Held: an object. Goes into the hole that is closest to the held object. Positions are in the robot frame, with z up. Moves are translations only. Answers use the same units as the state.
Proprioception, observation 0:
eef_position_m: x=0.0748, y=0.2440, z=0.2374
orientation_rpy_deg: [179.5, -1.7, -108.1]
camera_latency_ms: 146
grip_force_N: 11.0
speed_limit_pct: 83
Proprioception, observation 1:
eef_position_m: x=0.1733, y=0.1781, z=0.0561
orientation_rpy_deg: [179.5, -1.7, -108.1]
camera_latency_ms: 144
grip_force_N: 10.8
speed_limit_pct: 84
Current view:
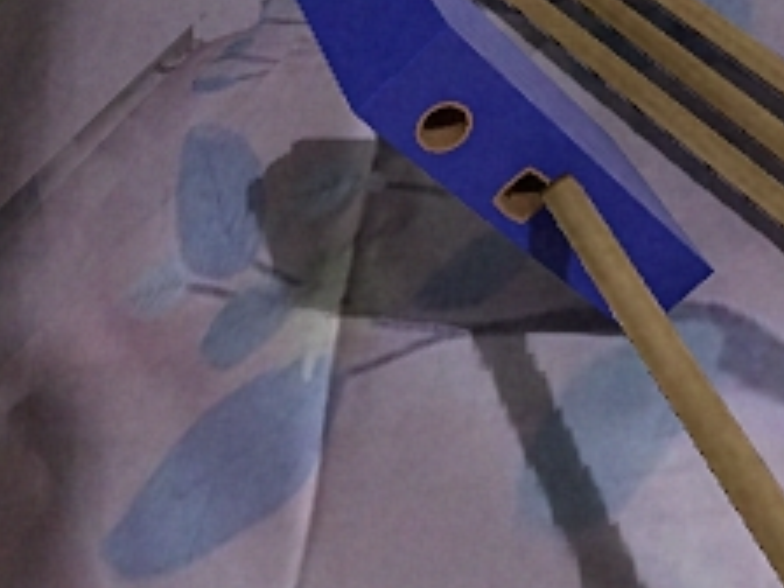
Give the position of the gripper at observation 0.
x=0.0748, y=0.2440, z=0.2374
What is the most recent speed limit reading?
84%
